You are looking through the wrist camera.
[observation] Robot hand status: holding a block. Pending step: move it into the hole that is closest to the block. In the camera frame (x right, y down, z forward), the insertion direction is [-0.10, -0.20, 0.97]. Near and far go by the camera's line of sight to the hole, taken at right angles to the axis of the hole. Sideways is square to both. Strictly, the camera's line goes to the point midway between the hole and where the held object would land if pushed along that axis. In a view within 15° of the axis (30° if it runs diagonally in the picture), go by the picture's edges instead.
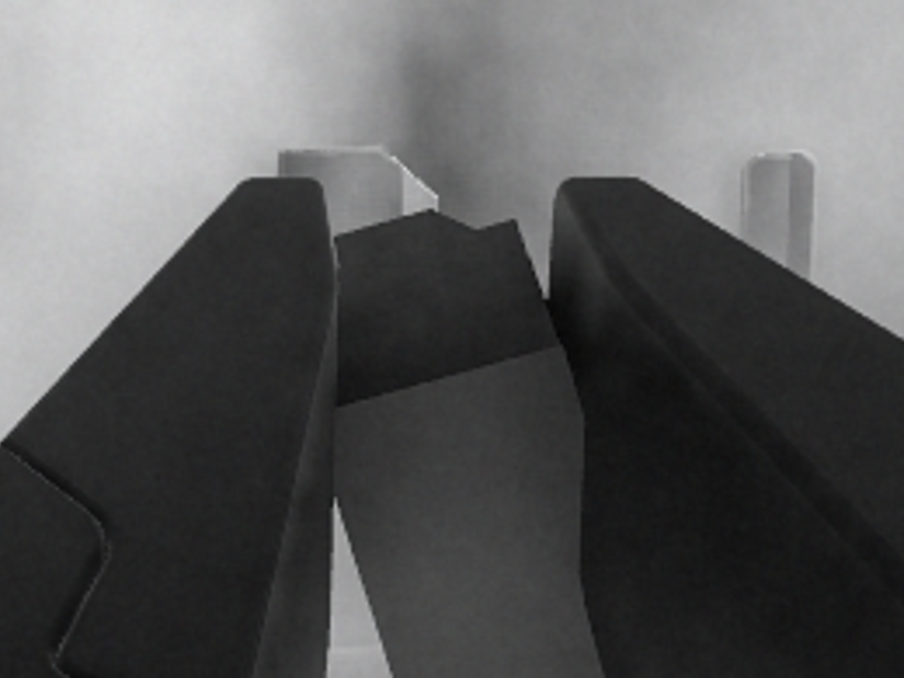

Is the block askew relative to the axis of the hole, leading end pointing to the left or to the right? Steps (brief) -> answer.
Leading end at (438, 343)
20 mm back along its center line: (479, 513)
If it were straight, that would be at (523, 495)
The difference has a component of 47.2 px to the left
At about 20.07 px/mm, that's 47.2 / 20.07 = 2.4 mm
Its tail end leans asin(2.4 / 20) = 7° that way, so its leading end points to the right
Final answer: Right
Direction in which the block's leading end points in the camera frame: [0.01, -0.24, 0.97]
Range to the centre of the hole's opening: 13.9 cm
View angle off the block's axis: 25°
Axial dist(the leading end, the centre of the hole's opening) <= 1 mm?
No
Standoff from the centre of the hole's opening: 10.2 mm
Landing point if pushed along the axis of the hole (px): (403, 283)
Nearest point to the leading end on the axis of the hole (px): (383, 348)
